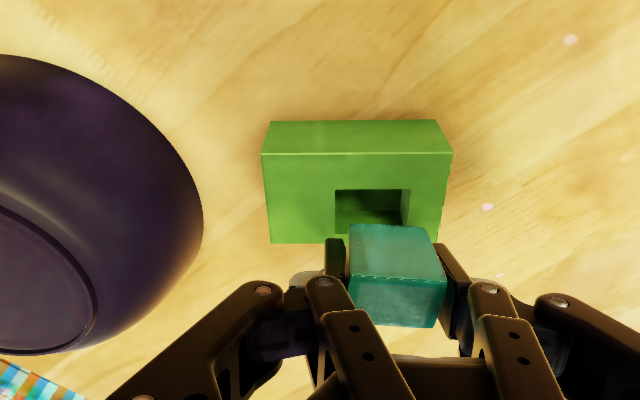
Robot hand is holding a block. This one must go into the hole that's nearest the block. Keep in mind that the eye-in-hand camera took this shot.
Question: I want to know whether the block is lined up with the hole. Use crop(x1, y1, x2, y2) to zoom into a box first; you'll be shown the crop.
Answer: crop(280, 120, 490, 330)
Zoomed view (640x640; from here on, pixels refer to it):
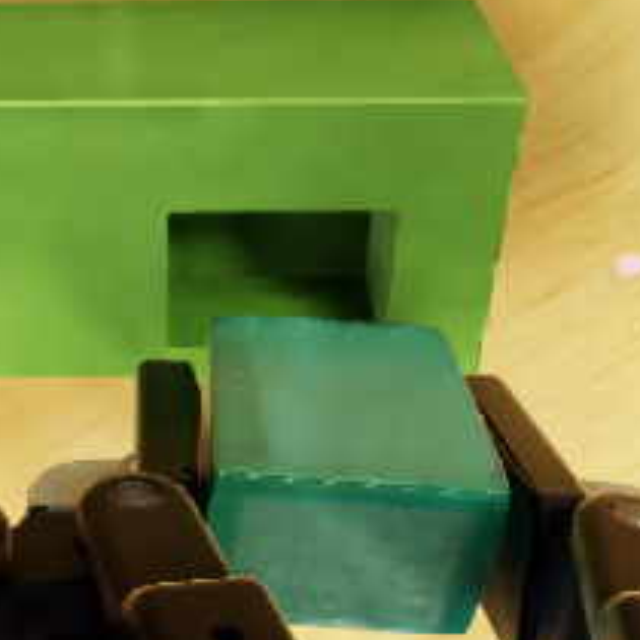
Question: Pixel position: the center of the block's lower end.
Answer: (315, 389)
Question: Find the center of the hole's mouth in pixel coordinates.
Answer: (278, 282)
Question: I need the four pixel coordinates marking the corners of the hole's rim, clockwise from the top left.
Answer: (166, 211), (401, 210), (383, 349), (166, 349)
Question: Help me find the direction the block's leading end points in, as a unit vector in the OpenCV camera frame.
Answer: [0.03, -0.50, 0.87]
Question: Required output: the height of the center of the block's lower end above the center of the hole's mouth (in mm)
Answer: 23.6 mm
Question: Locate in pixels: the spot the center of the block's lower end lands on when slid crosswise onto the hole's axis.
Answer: (293, 381)
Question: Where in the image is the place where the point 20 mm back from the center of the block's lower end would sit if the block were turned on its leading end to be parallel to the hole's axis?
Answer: (332, 494)
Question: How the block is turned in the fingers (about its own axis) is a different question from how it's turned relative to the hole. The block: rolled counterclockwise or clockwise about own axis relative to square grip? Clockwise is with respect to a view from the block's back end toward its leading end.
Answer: clockwise
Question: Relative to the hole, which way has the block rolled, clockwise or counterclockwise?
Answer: clockwise
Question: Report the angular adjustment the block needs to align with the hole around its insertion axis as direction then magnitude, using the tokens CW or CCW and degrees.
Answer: CCW 5
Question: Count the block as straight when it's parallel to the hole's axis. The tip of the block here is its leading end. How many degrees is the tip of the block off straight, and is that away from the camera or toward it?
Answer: 4°, away from the camera
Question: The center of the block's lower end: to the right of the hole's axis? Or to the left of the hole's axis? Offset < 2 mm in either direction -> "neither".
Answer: right
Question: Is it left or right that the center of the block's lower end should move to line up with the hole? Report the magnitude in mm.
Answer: left, 2.8 mm
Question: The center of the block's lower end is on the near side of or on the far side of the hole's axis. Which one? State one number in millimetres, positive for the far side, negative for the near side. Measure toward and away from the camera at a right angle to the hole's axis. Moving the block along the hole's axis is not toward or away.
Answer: +2.1
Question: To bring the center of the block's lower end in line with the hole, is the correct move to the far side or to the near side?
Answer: near side
